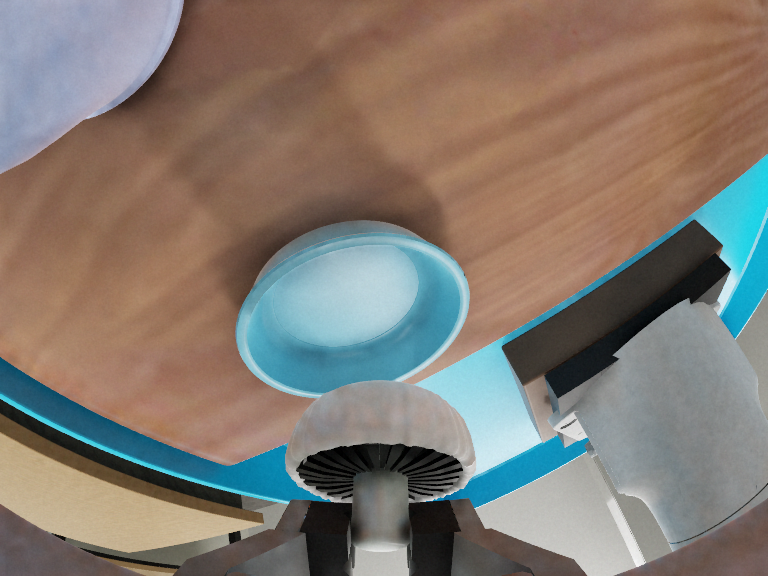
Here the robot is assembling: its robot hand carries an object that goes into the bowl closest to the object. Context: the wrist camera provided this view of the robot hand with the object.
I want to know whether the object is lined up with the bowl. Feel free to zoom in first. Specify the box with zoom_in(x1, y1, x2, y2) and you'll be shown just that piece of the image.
zoom_in(140, 116, 600, 576)
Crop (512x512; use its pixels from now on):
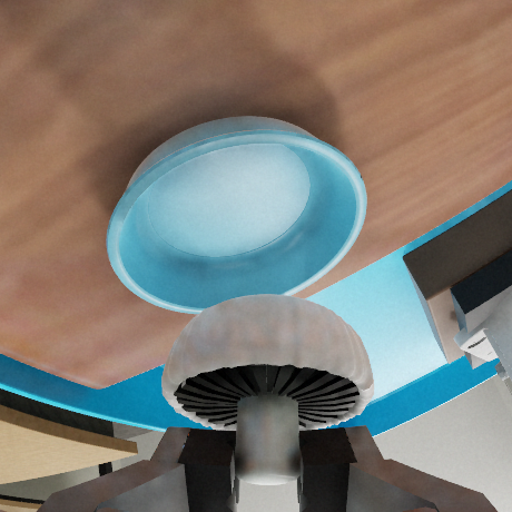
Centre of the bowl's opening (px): x=243, y=244
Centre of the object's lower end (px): x=268, y=333
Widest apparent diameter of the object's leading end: 149 px
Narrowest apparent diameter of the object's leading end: 77 px
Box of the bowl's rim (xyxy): [118, 145, 357, 309]
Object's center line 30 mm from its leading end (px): x=267, y=455
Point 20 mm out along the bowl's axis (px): x=261, y=307
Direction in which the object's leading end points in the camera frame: [0.00, -0.62, 0.78]
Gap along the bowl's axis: 26 mm
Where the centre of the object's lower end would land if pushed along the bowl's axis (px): x=243, y=250
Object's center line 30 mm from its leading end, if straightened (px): x=306, y=452

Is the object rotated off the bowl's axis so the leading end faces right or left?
Right

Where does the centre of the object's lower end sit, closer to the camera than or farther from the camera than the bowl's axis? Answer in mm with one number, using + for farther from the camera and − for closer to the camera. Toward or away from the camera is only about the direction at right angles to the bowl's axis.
3

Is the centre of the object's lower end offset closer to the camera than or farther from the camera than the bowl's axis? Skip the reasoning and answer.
Farther

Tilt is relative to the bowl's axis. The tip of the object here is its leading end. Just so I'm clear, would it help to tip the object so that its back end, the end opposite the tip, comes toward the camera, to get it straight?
No

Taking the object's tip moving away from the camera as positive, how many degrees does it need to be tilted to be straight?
-8°
